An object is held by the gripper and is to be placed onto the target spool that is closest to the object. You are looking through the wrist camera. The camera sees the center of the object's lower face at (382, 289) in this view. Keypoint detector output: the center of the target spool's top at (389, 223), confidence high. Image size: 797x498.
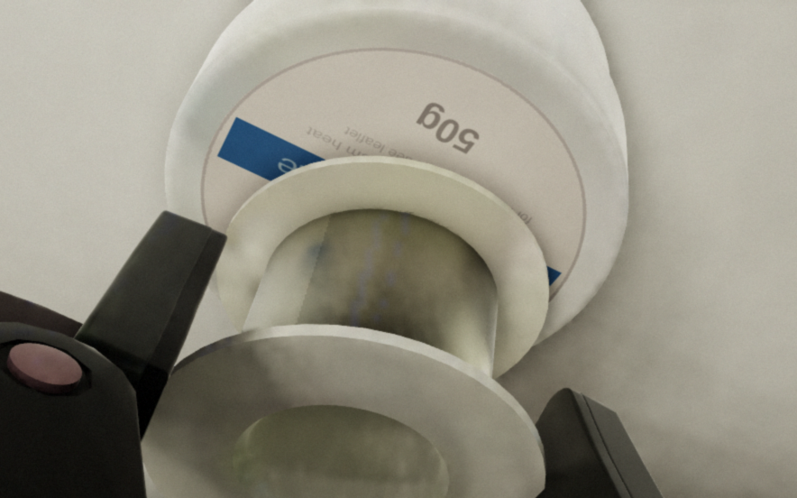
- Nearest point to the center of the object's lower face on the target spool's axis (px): (387, 229)
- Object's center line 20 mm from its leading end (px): (358, 398)
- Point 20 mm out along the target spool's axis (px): (362, 327)
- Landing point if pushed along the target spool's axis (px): (383, 283)
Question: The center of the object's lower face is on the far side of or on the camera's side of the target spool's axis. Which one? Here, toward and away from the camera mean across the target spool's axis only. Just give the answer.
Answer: Far side
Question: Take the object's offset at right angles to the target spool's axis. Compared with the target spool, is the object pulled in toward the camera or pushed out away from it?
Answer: Pushed out
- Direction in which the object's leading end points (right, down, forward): [0.10, -0.70, 0.71]
